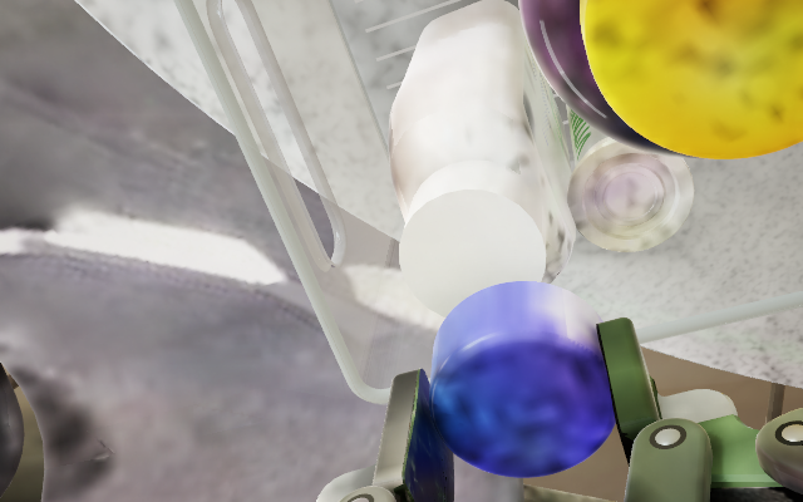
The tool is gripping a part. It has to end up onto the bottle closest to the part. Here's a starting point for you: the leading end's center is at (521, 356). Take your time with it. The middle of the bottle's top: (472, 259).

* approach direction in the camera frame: [0.10, -0.47, 0.88]
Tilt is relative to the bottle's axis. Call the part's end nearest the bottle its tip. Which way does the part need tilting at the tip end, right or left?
Right
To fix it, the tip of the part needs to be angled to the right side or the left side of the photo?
It needs to be angled to the right side.
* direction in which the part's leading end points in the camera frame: [0.06, -0.55, 0.83]
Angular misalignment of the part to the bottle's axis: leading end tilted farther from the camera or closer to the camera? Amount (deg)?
closer, 5°
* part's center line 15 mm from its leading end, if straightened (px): (522, 398)
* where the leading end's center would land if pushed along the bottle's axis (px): (520, 287)
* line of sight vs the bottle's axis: 29°
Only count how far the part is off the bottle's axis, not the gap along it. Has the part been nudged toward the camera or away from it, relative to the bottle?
Away from it
